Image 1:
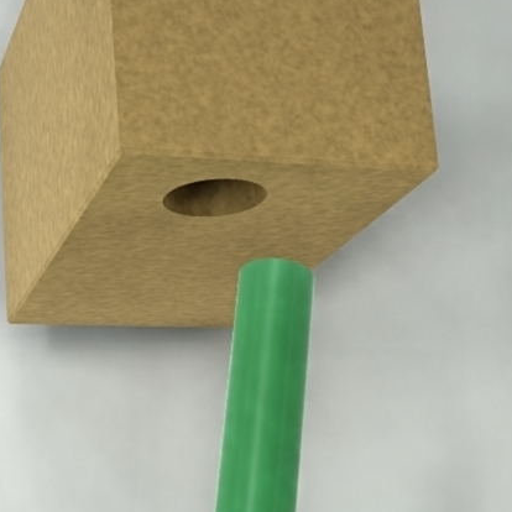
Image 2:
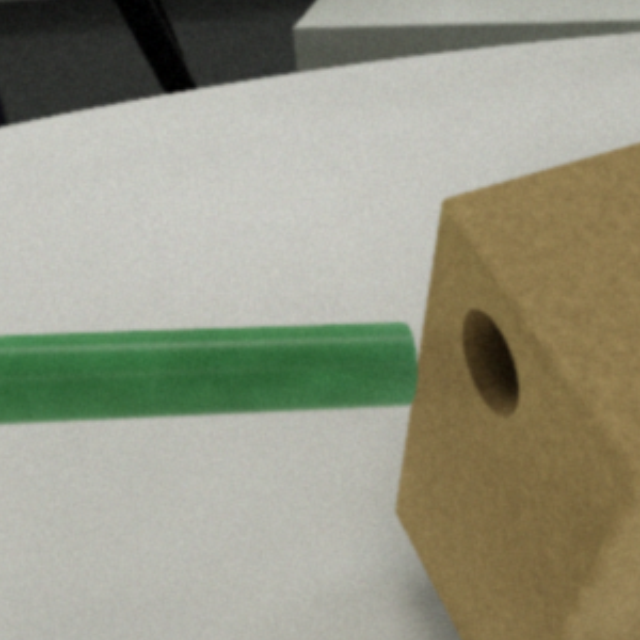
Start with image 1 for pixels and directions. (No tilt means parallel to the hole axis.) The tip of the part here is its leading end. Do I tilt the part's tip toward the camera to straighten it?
Yes.
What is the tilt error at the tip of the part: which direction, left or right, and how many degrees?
Right, 10°
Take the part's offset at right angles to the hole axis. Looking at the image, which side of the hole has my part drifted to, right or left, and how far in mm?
Right, 6.1 mm
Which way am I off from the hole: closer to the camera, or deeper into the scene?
Closer to the camera.
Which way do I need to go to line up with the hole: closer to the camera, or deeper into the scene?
Deeper into the scene.
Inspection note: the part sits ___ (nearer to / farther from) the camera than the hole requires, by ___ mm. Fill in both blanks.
Nearer to, 7.4 mm
